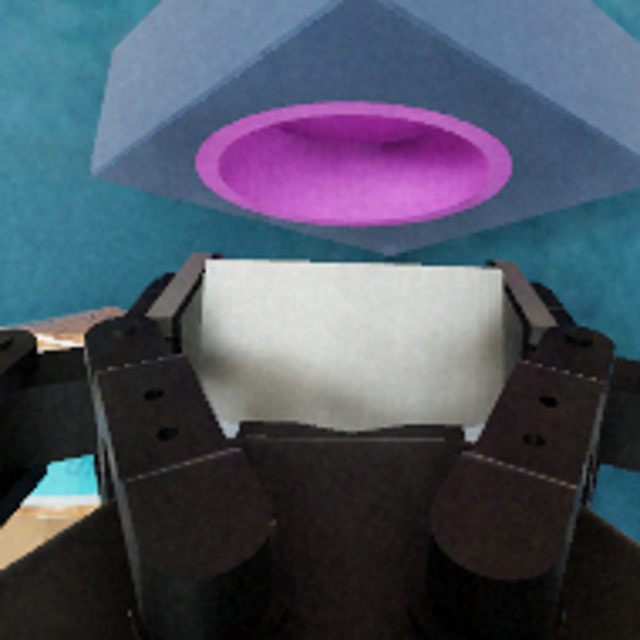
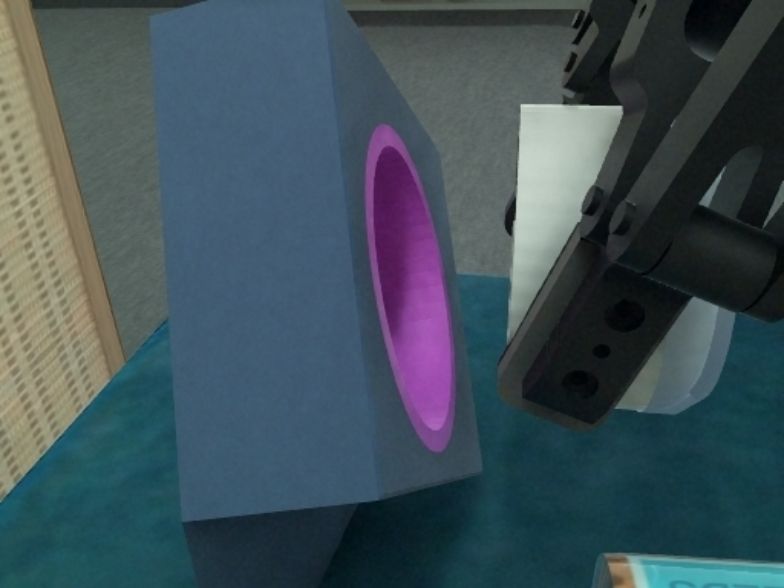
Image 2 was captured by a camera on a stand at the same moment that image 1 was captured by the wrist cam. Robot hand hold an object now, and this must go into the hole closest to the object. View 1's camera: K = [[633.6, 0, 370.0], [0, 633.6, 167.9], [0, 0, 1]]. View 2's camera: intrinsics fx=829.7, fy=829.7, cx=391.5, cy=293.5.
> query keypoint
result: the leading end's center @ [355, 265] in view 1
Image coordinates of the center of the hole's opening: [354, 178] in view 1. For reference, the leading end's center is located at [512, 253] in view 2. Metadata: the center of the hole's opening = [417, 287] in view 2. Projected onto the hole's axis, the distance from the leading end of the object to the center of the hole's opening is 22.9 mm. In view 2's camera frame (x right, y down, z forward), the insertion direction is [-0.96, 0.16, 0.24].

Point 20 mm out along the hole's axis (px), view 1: [353, 257]
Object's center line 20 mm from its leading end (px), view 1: [352, 357]
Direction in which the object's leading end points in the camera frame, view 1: [0.03, -0.99, 0.16]
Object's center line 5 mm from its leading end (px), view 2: [535, 254]
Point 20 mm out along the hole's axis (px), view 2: [502, 272]
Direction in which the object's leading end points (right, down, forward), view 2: [-0.99, -0.05, 0.13]
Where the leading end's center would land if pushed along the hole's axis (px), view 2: [412, 271]
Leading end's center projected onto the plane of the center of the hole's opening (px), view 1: [356, 171]
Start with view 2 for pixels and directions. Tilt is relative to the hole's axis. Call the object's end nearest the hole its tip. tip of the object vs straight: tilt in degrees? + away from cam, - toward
-6°
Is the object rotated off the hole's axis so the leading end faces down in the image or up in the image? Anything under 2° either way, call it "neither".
Up
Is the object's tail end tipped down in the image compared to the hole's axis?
Yes
